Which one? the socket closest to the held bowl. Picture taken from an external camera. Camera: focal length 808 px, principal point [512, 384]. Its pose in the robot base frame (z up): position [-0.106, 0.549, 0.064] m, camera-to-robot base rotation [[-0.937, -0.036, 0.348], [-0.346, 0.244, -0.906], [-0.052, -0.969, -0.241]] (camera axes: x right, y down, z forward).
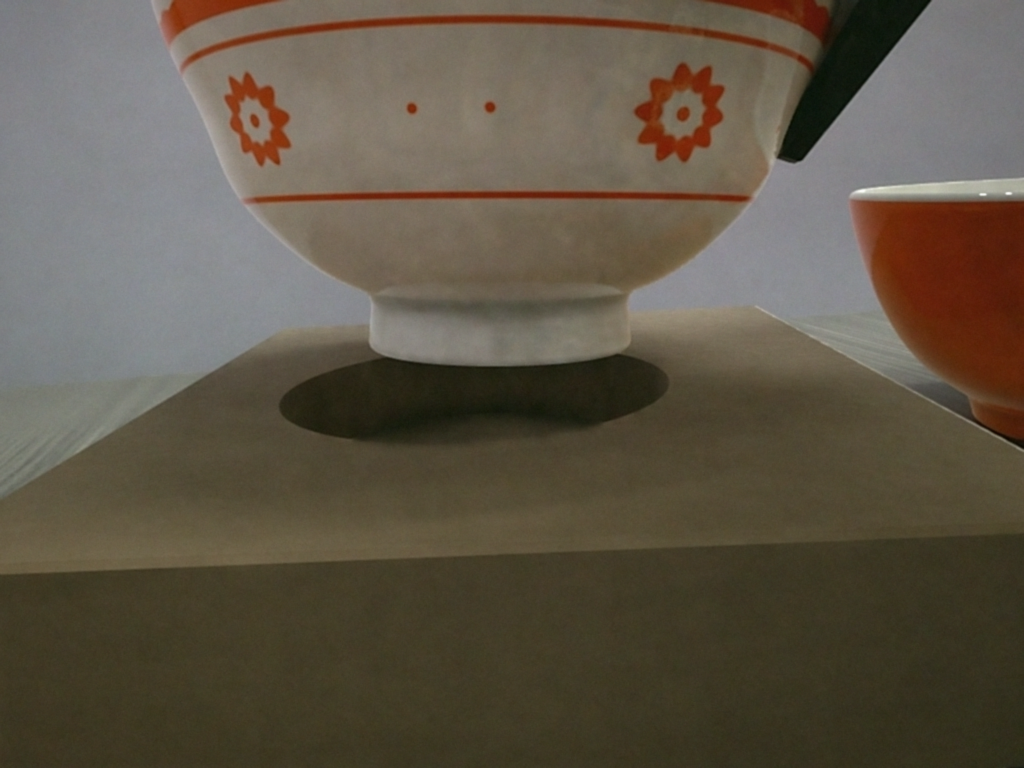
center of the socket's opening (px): [475, 383]
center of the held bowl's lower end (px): [500, 345]
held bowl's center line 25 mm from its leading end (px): [499, 214]
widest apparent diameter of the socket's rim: 391 px
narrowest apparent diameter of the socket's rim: 95 px
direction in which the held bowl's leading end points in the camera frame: [0.00, 0.98, 0.19]
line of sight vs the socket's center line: 76 degrees
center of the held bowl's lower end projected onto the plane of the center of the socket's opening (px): [501, 372]
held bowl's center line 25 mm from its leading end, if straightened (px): [493, 215]

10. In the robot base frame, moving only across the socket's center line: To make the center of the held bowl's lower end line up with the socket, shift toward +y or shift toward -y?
+y

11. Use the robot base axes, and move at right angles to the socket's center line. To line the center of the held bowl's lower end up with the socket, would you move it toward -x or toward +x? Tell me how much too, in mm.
1.8 mm +x

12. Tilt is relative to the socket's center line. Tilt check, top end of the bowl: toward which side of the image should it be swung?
Left

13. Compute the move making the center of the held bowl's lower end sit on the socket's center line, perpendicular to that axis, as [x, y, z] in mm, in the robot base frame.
[1.8, 9.3, 0.0]

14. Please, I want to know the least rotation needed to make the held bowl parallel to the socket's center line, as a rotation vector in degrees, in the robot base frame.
[-4, 2, 0]

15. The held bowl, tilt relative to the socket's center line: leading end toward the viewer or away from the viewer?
toward

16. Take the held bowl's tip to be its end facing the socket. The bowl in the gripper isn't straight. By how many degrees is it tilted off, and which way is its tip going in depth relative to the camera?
3°, tip toward the camera

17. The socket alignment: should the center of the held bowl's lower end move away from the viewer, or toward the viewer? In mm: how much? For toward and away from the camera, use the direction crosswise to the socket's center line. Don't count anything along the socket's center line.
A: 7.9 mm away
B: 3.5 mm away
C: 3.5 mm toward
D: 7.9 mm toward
D
